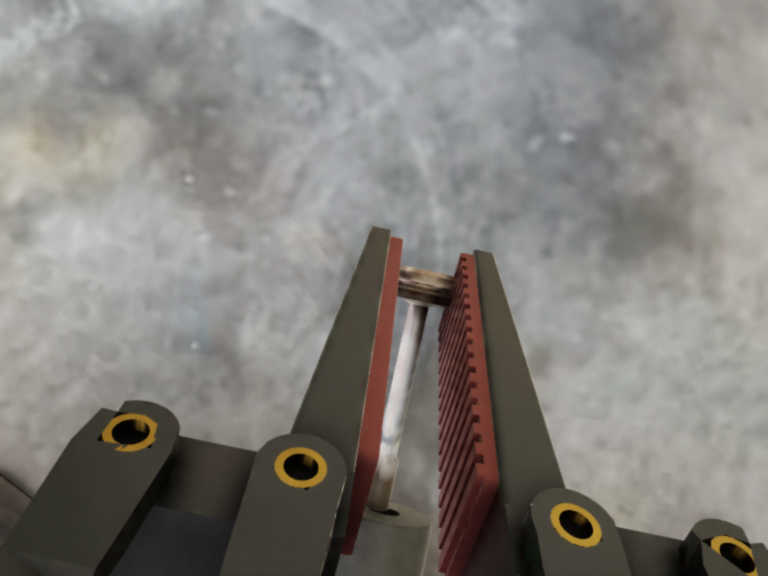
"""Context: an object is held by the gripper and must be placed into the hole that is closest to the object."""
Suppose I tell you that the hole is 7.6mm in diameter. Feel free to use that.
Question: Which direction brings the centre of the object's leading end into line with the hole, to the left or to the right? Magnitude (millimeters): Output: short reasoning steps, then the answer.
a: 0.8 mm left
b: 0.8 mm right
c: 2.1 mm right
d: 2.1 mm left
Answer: Leading end at (375, 505), hole at (384, 510)
Gap along the axis ≈ 1.6 mm
Pushed straight in, it lands at (374, 513)
Its miss has a component of 9.1 px to the left
Scale that way ≈ 4.3 px/mm
Offset = 9.1 / 4.3 = 2.1 mm
=> c

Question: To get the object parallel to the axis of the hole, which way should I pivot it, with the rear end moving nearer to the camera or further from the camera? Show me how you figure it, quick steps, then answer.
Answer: If it were straight, the object would be seen about 78° from end-on
It's seen about 71° from end-on
Its rear end leans 78 - 71 = 7° nearer to the camera, so its leading end points further from the camera
=> further

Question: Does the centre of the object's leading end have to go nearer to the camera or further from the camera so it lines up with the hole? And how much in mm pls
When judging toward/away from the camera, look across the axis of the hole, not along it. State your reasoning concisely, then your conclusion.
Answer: Leading end at (375, 505), hole at (384, 510)
Gap along the axis ≈ 1.6 mm
Pushed straight in, it lands at (374, 513)
Its miss has a component of 4.3 px nearer to the camera
Scale that way ≈ 0.95 px/mm
Offset = 4.3 / 0.95 = 4.5 mm
=> 4.5 mm further

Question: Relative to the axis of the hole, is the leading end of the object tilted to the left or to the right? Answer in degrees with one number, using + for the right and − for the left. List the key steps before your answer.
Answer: Leading end at (375, 505)
50 mm back along its center line: (421, 293)
If it were straight, that would be at (418, 294)
The difference has a component of 2.7 px to the right
At about 4.26 px/mm, that's 2.7 / 4.26 = 0.6 mm
Its rear end leans asin(0.6 / 50) = 1° that way, so its leading end points to the left
=> -1
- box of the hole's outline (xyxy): [368, 505, 400, 515]
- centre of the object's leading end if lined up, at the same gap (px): (385, 503)
